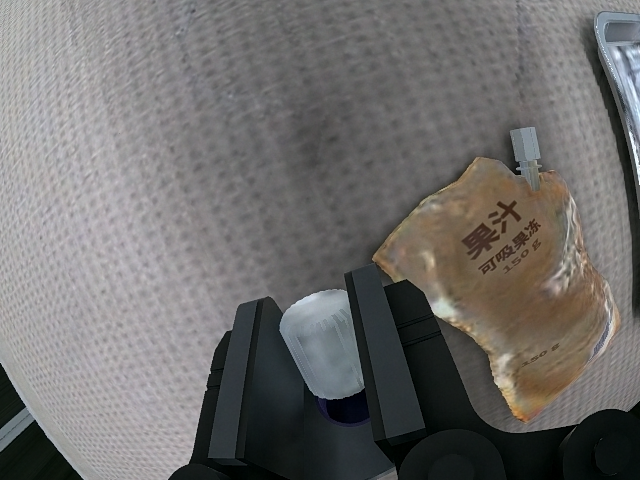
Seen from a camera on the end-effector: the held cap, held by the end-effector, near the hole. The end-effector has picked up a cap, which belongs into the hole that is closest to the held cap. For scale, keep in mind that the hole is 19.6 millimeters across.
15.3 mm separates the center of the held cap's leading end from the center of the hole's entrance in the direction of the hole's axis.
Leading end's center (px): (344, 374)
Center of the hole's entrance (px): (350, 392)
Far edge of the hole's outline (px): (338, 365)
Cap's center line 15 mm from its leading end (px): (323, 326)
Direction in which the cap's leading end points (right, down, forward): [0.35, 0.91, 0.21]
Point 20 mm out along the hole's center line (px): (339, 368)
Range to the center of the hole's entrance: 9.3 cm
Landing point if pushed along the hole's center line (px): (351, 391)

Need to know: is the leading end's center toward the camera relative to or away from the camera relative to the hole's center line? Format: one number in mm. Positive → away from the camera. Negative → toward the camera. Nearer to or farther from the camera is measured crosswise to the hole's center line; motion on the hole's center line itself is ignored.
0.0

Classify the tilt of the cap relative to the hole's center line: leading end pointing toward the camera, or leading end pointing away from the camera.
Toward

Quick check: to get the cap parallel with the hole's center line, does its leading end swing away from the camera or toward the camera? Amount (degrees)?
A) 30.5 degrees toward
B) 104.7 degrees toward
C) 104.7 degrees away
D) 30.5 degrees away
D
